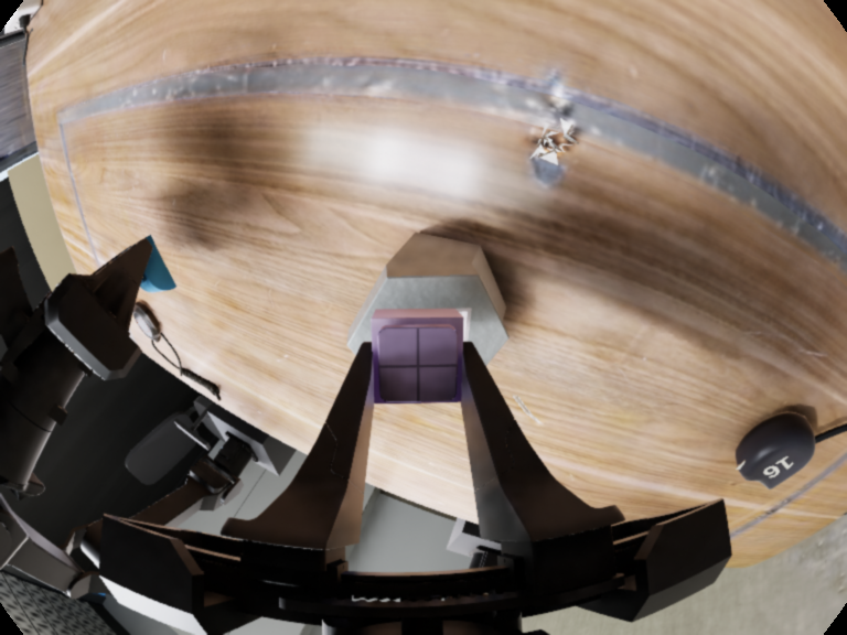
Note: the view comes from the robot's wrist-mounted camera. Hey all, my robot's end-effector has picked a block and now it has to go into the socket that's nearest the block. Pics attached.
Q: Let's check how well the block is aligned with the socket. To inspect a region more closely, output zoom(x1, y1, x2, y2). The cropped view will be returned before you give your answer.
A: zoom(270, 160, 570, 460)
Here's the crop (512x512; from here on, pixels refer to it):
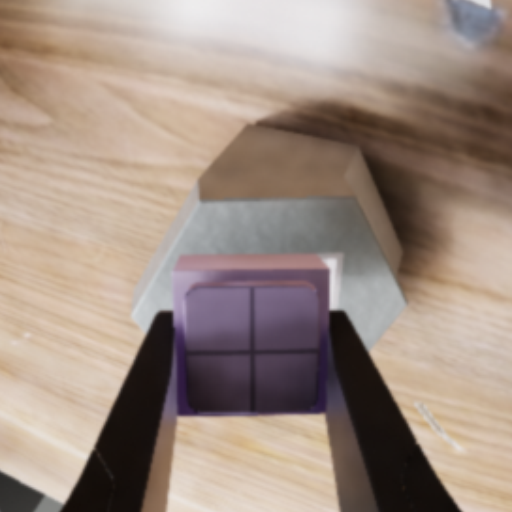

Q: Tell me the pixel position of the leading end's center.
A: [248, 320]

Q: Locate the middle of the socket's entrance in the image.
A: [274, 311]

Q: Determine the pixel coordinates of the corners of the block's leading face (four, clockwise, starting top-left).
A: [179, 254], [316, 253], [314, 382], [183, 384]

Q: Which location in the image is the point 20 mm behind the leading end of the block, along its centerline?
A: [252, 346]

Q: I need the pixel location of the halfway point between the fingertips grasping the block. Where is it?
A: [243, 321]

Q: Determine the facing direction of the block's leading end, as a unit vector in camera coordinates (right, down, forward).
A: [-0.05, -0.18, 0.98]

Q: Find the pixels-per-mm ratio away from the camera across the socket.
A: 2.8

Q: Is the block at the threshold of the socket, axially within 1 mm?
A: No

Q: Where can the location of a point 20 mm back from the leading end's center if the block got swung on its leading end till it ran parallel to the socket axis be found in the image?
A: [258, 377]

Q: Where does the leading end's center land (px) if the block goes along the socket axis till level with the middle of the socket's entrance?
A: [238, 260]

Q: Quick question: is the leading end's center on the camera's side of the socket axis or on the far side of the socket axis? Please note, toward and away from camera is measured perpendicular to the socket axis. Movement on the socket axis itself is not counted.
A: Camera's side

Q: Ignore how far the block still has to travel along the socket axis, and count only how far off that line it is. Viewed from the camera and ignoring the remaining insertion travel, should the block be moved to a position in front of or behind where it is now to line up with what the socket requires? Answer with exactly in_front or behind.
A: behind

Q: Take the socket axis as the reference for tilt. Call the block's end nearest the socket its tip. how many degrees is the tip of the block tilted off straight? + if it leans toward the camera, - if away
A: -21°
